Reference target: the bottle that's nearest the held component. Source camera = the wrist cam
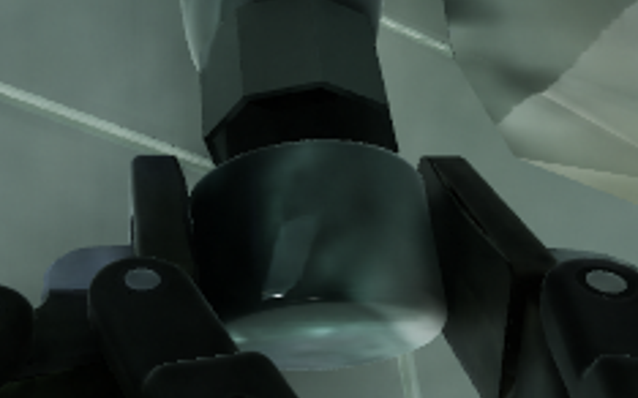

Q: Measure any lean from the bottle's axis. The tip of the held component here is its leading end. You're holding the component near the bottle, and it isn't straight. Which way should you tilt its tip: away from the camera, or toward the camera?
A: away
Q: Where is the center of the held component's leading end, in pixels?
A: (301, 187)
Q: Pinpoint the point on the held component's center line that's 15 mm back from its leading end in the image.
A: (314, 282)
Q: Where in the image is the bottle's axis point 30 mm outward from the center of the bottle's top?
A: (326, 316)
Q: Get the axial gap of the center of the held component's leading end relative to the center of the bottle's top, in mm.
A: 8.0 mm
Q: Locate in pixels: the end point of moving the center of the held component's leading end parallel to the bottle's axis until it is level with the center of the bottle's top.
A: (296, 146)
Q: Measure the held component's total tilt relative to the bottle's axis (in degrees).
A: 12°
